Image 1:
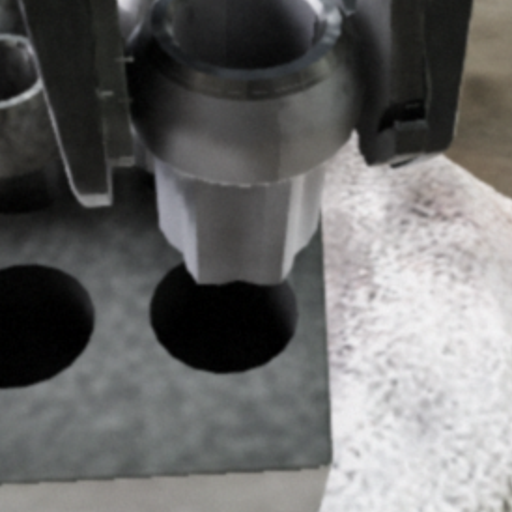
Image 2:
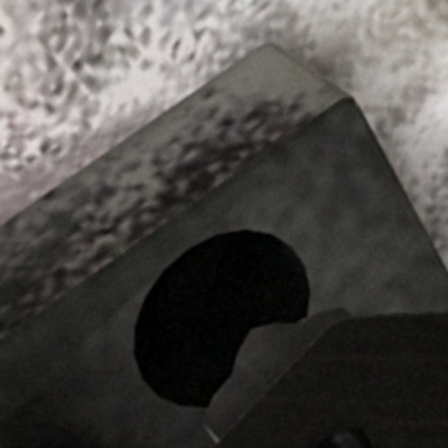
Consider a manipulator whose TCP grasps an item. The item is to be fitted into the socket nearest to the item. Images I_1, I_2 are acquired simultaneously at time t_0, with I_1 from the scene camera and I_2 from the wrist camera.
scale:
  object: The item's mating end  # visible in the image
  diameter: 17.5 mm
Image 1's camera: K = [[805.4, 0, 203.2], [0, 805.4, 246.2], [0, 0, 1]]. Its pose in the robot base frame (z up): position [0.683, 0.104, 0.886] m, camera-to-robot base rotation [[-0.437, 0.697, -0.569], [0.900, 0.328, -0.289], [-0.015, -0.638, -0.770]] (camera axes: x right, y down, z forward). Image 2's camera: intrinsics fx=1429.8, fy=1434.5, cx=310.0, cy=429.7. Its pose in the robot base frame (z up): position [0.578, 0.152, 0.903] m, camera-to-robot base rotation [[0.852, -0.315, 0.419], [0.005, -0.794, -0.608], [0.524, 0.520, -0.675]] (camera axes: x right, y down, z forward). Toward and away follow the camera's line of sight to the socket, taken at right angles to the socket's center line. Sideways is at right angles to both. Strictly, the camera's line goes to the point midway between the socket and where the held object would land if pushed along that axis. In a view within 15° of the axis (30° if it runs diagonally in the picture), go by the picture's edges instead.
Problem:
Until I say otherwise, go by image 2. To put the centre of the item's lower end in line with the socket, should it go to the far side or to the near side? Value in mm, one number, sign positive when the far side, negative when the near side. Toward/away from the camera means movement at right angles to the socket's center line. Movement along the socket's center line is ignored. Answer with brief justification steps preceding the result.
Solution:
Image 2: leading end at [289, 393], socket at [223, 320]
Image 1: leading end at [238, 230], socket at [224, 310]
Let g be the gap along the axis, d the offset away from image 2's camera, and s the offset downward in image 2
s ≈ 0.6 mm
In image 2 it looks 8.2 mm out along the axis: 0.67 g + 0.74 d = 8.2
In image 1 it looks 1.5 mm across the axis (right is positive): -0.98 d - 0.19 s = 1.5
Solving: g = 14.1 mm, d = -1.6 mm
Answer: +1.6

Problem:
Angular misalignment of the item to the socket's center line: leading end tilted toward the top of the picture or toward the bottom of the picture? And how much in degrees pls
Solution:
down, 2°
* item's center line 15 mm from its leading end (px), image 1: [241, 132]
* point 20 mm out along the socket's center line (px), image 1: [224, 200]
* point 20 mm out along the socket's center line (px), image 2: [339, 433]
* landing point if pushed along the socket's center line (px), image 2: [209, 315]
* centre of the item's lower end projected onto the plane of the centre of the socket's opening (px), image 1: [236, 304]

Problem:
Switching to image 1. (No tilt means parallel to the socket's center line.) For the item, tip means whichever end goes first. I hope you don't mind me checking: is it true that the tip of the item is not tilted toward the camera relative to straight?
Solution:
Yes

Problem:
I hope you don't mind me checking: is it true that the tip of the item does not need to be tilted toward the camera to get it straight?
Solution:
No
